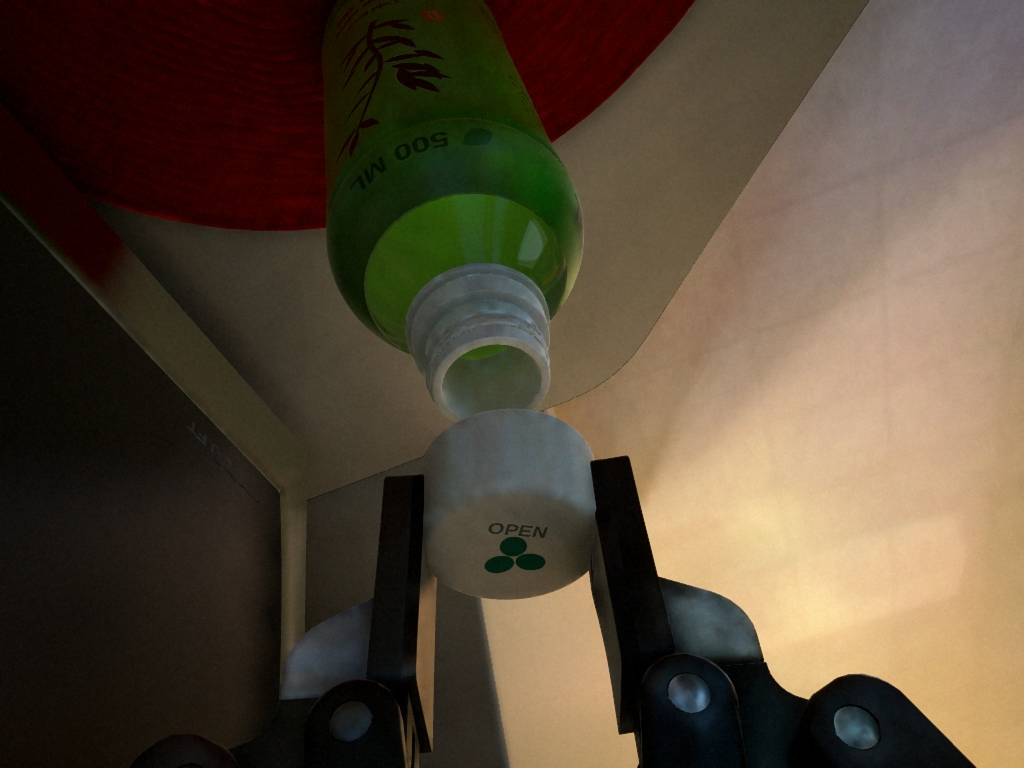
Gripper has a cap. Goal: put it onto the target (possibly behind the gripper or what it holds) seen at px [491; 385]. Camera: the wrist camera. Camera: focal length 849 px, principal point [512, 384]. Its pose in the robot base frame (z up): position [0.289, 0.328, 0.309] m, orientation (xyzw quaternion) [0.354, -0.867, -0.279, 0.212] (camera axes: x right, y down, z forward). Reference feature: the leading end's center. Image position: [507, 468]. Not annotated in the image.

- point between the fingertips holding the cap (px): [509, 504]
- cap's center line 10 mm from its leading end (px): [510, 513]
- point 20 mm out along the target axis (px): [507, 452]
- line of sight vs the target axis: 41°
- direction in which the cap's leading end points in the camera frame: [-0.06, -0.67, 0.74]
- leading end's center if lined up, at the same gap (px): [518, 496]
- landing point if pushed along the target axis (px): [481, 357]
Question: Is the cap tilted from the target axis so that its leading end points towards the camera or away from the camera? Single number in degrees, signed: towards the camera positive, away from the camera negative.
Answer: 1
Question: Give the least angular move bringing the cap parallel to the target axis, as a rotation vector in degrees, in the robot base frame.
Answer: [6, -3, 0]
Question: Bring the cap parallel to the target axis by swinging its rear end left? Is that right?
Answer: no
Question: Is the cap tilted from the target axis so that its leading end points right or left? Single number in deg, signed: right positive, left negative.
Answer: 7
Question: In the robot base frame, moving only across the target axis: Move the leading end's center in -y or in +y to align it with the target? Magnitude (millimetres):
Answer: 3.6 mm +y
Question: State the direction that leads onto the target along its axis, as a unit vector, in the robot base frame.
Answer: [0.00, 0.00, -1.00]
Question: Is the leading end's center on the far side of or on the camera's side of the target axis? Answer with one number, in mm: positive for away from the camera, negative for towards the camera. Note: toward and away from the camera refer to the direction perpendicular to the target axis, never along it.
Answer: -7.8
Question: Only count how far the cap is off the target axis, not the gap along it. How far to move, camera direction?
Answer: 7.8 mm away from the camera.
